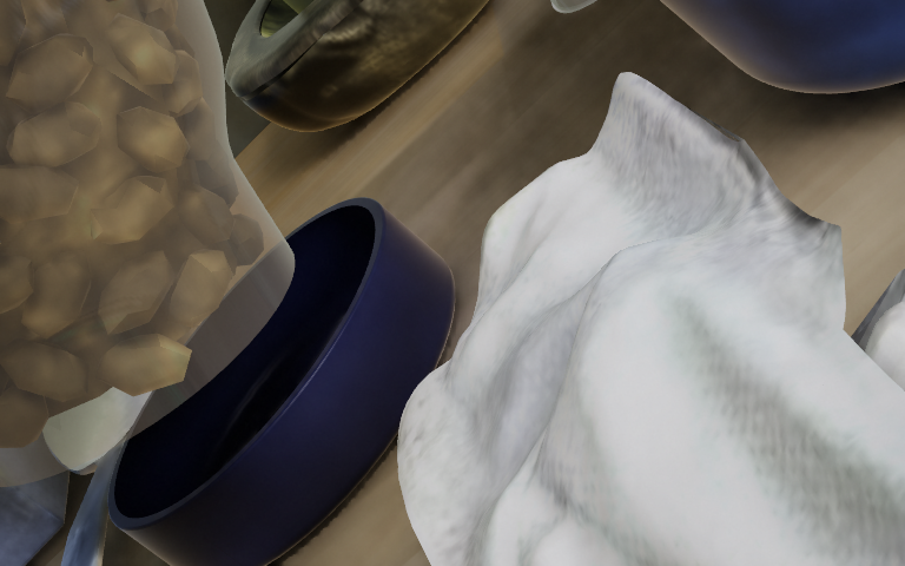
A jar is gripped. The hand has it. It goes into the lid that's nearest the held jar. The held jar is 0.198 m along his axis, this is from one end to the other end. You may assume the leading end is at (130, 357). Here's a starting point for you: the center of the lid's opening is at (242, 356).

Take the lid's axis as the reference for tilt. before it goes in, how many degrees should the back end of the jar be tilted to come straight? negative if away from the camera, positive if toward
-5°

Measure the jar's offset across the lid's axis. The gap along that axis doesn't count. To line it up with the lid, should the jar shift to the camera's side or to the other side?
the camera's side

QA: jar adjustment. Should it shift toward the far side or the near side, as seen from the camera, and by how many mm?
Near side, 1.8 mm

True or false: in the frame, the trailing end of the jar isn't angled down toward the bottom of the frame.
True

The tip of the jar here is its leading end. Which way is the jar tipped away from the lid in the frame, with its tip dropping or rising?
dropping
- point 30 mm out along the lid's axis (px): (95, 239)
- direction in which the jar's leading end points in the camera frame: [0.49, 0.78, 0.38]
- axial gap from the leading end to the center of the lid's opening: 13.7 mm
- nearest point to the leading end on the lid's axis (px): (176, 304)
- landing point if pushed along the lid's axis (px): (196, 408)
